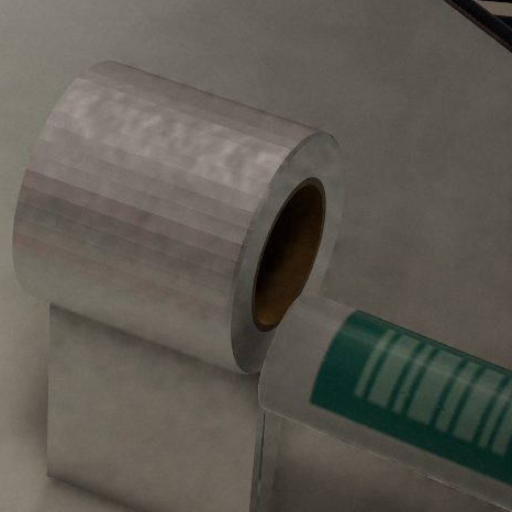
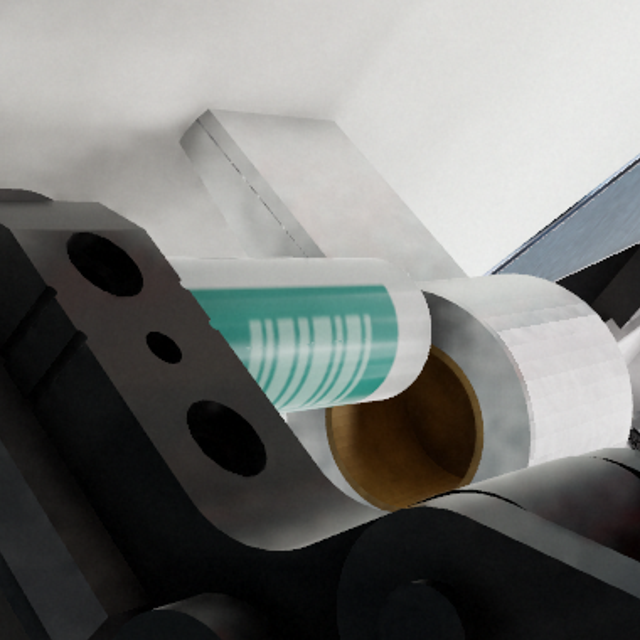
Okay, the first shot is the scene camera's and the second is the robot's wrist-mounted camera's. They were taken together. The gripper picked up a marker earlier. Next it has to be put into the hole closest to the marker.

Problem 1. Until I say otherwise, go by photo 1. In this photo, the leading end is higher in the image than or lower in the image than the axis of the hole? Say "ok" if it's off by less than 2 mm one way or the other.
Lower
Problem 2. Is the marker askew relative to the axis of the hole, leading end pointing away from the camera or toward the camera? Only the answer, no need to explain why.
Toward
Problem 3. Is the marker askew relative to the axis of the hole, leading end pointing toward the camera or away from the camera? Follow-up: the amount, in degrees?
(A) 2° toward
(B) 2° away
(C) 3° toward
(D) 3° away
C
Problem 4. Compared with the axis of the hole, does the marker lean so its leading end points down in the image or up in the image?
Up
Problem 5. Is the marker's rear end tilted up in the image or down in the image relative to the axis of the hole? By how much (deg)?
Down, 2°
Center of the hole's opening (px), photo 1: (289, 254)
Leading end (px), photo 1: (285, 348)
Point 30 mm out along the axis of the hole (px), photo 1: (496, 327)
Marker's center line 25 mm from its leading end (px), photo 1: (457, 418)
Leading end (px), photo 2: (372, 328)
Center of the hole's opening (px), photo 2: (401, 425)
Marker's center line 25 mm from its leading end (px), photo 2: (242, 337)
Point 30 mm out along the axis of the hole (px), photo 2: (262, 463)
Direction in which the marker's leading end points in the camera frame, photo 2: [0.62, 0.05, 0.79]
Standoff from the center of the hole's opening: 3.4 mm
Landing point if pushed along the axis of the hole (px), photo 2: (386, 326)
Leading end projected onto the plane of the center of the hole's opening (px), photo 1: (262, 340)
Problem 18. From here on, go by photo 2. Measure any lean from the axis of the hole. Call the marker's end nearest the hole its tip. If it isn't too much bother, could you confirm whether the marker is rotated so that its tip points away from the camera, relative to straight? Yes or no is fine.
No
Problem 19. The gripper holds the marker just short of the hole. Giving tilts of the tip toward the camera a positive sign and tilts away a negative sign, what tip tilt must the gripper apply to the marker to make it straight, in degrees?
-3°
